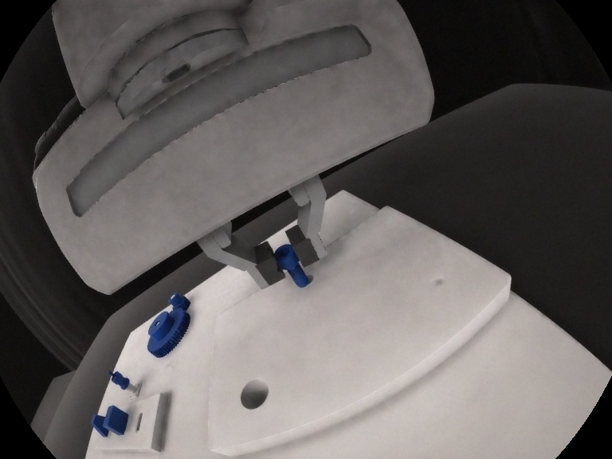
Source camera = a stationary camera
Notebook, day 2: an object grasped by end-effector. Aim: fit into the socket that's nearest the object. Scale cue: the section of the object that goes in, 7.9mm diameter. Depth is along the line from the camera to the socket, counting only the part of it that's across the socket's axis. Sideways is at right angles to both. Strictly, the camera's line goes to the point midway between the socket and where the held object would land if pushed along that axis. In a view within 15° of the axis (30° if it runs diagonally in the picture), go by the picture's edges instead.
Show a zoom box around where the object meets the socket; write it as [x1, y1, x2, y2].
[250, 220, 350, 320]
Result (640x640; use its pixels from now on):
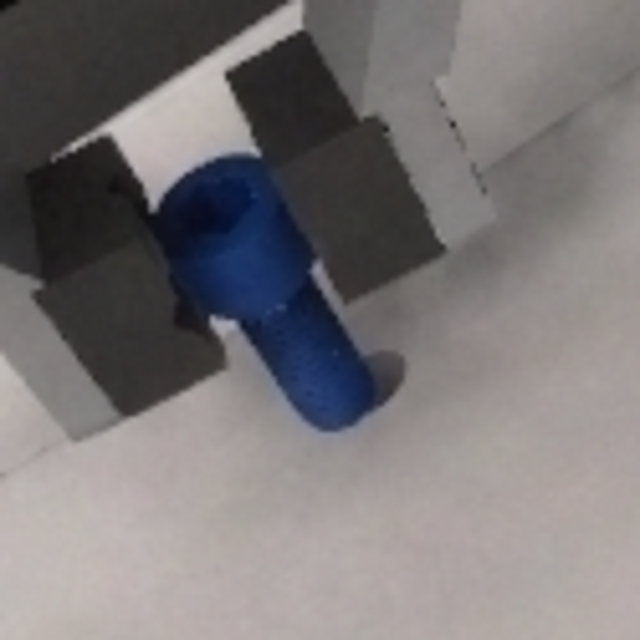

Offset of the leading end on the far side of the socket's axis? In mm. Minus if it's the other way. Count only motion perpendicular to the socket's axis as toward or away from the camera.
-1.2

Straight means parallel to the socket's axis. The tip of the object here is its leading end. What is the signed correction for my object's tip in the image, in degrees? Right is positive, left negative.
4°

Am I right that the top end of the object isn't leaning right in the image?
No

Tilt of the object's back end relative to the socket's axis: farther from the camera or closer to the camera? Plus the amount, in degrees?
Closer, 13°

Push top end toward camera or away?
away

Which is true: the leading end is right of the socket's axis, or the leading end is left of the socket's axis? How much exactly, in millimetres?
Left, 2.9 mm

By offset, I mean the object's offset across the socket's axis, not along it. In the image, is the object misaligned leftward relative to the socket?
Yes

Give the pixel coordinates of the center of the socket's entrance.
(364, 384)

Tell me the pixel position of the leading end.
(338, 398)

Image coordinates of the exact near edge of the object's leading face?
(356, 423)

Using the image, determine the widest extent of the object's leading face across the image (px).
84 px

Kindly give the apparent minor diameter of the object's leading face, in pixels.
61 px

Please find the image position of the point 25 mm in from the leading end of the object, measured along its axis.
(229, 227)

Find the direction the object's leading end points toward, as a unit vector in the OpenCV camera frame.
[0.35, 0.72, 0.59]

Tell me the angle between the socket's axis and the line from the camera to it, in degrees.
56°

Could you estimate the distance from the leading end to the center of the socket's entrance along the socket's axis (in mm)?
1.4 mm

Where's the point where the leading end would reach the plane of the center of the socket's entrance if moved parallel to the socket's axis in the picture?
(345, 407)

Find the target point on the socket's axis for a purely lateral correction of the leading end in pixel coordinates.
(357, 374)
